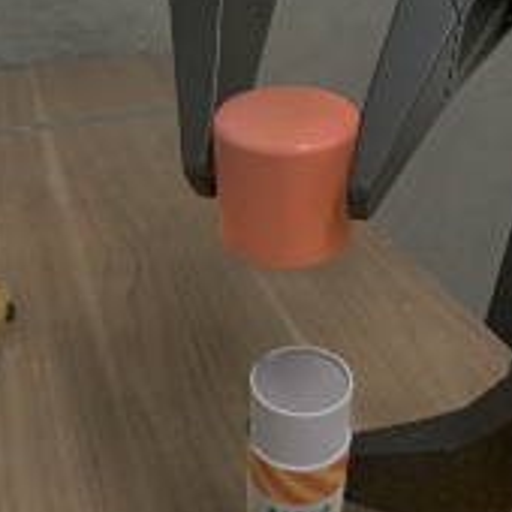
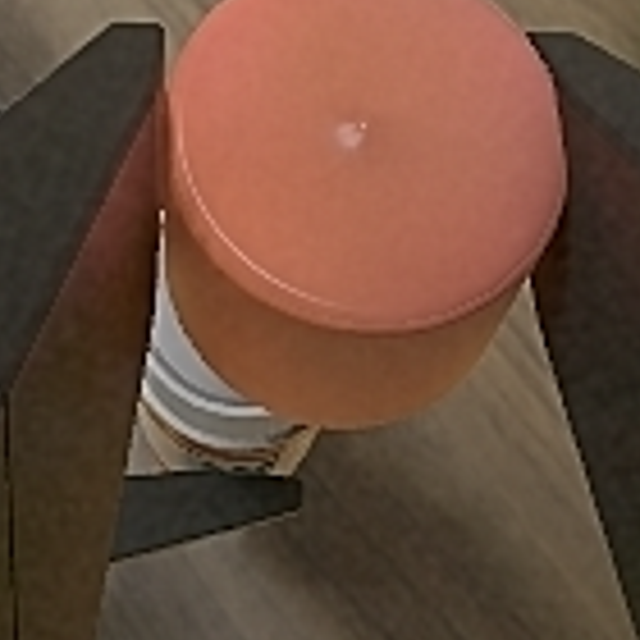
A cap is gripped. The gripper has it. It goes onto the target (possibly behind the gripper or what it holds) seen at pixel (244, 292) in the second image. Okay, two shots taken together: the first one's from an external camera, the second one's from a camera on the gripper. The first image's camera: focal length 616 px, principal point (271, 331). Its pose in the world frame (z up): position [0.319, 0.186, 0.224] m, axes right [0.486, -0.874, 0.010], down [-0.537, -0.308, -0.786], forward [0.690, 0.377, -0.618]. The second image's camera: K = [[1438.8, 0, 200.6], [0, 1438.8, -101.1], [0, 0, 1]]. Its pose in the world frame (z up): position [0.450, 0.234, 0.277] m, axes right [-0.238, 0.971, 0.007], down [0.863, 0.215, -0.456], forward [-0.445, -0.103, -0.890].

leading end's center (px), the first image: (286, 228)
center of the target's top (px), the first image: (301, 378)
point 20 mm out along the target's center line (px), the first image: (305, 310)
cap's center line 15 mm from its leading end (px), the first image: (286, 162)
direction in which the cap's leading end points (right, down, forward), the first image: [0.02, 0.72, 0.69]
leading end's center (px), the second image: (334, 251)
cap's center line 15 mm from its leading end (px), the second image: (352, 180)
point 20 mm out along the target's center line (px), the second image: (251, 246)
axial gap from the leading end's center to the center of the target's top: 36.9 mm
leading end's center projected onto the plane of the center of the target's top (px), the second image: (302, 337)
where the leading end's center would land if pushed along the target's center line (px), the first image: (282, 362)
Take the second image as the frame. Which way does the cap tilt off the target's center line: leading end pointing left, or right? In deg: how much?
0°
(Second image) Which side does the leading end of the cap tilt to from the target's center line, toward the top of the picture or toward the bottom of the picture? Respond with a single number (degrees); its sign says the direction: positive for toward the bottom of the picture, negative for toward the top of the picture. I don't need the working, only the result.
6
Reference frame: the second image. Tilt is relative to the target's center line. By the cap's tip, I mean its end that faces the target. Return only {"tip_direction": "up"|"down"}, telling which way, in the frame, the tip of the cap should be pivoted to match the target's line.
{"tip_direction": "up"}
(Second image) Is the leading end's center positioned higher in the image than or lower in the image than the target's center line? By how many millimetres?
4.5 mm lower
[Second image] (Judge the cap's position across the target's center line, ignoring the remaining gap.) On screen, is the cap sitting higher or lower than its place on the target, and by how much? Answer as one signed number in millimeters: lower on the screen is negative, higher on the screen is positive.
-4.5 mm
